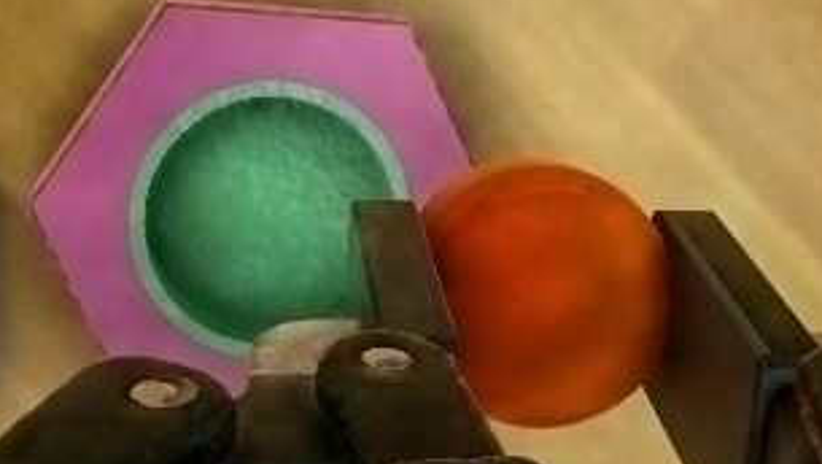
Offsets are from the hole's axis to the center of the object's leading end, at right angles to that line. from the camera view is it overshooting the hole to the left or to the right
to the right
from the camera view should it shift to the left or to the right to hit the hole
to the left
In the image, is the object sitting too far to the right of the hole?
Yes
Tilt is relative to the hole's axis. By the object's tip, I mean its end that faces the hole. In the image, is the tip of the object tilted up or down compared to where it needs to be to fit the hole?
down
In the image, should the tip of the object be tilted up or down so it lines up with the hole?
up
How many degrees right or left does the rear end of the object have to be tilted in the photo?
2° right.
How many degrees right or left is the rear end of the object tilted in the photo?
2° left.
